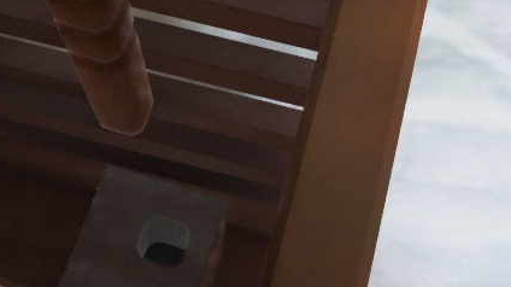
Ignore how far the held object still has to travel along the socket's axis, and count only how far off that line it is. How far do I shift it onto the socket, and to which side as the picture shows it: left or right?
4.2 mm to the right

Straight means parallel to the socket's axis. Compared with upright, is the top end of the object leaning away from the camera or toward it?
toward

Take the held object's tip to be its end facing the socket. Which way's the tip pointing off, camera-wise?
Away from the camera.

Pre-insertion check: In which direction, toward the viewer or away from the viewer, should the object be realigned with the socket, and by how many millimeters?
Toward the viewer, 7.7 mm

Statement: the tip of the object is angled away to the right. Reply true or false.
true
